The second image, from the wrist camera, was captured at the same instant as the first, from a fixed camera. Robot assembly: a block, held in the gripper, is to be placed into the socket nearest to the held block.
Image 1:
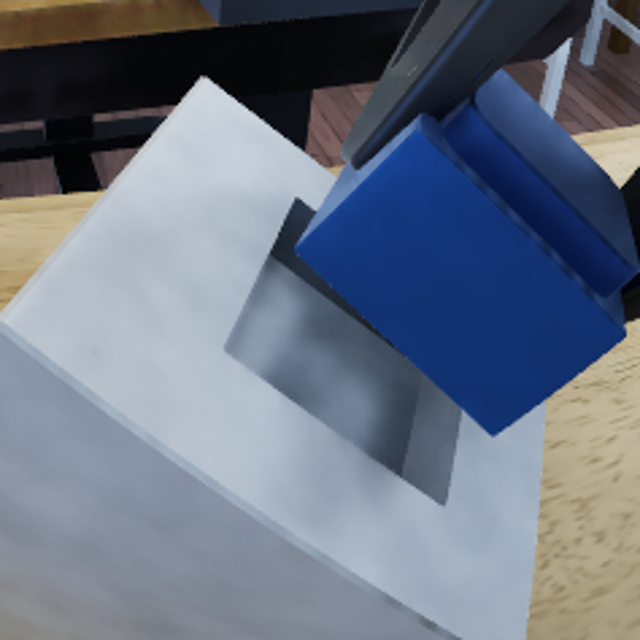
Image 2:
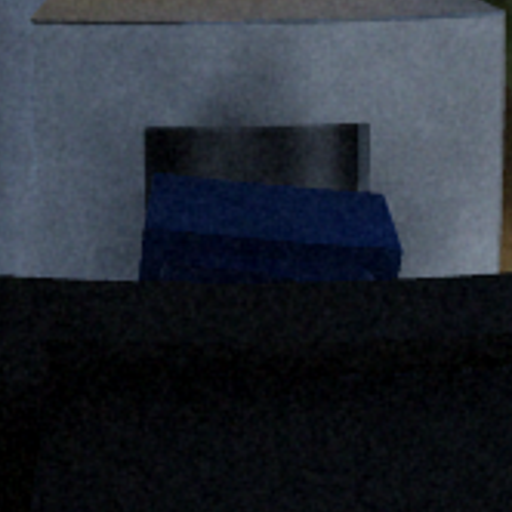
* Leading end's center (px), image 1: [417, 283]
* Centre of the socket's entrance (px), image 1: [367, 341]
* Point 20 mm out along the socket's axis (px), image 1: [478, 243]
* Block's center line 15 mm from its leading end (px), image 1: [504, 204]
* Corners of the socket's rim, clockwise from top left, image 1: [295, 195], [472, 331], [445, 508], [221, 349]
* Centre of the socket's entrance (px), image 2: [257, 232]
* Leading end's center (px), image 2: [256, 284]
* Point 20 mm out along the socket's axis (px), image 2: [268, 278]
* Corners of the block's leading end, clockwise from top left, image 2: [153, 171], [385, 192], [353, 386], [133, 366]
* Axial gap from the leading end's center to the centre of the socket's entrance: 8 mm
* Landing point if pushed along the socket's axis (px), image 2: [252, 267]
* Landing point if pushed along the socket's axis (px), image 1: [378, 317]
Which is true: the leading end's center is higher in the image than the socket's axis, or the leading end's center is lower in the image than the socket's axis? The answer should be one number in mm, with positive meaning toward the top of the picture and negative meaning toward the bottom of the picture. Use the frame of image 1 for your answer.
1
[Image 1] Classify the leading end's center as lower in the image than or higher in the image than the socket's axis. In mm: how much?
1 mm higher
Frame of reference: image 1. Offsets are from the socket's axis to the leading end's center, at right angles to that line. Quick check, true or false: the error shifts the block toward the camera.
False
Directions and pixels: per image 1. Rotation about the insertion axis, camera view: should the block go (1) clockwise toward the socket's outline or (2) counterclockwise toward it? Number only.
2
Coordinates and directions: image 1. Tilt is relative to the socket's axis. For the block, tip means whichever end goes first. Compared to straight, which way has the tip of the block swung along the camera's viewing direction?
Toward the camera
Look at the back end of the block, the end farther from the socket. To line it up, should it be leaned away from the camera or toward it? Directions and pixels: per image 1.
Toward it
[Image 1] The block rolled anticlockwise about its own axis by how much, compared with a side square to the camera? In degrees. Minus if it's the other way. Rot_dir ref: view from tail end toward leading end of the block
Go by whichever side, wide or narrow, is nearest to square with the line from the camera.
15
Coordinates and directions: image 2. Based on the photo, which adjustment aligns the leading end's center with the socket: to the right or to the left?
Right
